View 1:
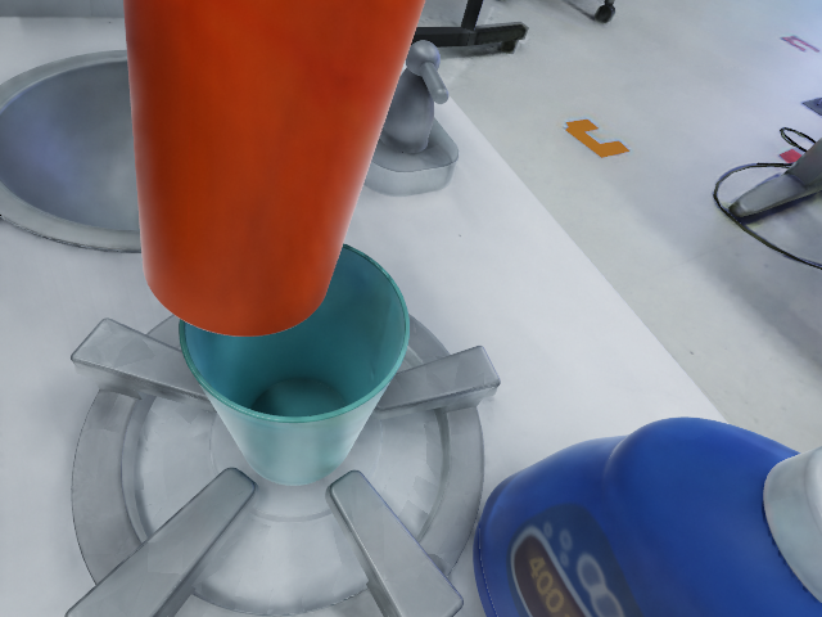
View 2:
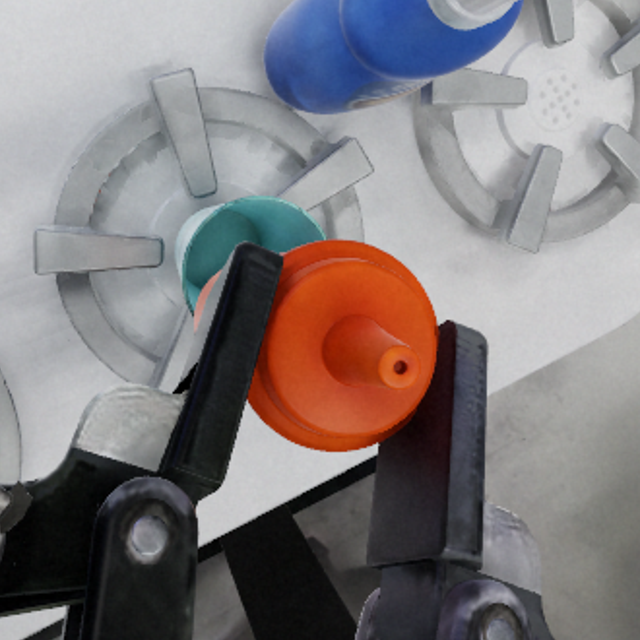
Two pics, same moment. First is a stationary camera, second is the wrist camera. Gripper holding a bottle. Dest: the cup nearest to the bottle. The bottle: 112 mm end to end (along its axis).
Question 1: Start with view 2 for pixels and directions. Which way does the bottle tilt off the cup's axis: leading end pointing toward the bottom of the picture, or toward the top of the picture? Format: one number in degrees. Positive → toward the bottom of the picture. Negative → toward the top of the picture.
9
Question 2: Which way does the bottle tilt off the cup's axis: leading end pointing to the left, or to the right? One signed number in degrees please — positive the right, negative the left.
4
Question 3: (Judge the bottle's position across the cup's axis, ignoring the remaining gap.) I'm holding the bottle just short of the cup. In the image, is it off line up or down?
down
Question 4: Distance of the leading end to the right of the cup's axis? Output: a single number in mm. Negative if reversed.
-4.6
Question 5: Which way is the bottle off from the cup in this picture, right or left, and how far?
Left, 4.6 mm
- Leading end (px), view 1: (242, 268)
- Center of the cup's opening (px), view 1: (301, 315)
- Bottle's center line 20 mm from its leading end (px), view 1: (253, 190)
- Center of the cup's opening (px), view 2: (260, 274)
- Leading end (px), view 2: (252, 319)
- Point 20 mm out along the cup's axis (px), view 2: (277, 284)
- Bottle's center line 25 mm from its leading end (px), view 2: (268, 324)
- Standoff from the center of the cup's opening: 9.0 mm
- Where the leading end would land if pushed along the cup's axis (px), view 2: (245, 313)
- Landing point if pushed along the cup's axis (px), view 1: (245, 295)
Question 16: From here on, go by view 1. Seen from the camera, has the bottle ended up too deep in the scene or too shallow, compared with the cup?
Too deep
